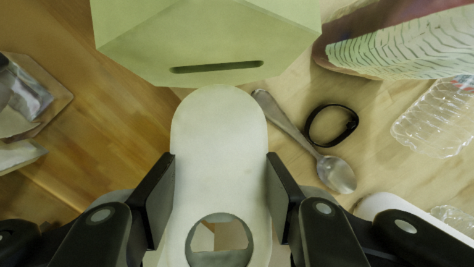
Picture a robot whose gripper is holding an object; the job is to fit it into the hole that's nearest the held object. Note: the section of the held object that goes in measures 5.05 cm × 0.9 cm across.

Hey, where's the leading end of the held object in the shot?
[220, 85]
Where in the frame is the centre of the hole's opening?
[217, 67]
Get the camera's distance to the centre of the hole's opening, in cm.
9.9 cm
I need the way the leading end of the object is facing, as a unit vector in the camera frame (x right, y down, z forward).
[-0.02, -0.98, 0.18]
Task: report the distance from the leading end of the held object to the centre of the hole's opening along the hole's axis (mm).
10
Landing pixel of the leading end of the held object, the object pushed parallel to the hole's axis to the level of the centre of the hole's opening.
[218, 67]
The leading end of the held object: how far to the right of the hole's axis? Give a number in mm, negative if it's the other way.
1
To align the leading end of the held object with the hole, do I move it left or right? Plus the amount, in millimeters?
1 mm left
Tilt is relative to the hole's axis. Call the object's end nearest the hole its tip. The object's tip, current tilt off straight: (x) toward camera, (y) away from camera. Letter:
y
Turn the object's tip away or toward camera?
toward
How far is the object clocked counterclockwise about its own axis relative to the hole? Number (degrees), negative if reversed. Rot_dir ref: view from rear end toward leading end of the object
-1
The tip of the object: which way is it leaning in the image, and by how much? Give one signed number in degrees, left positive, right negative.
-6°
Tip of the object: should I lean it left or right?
Left.
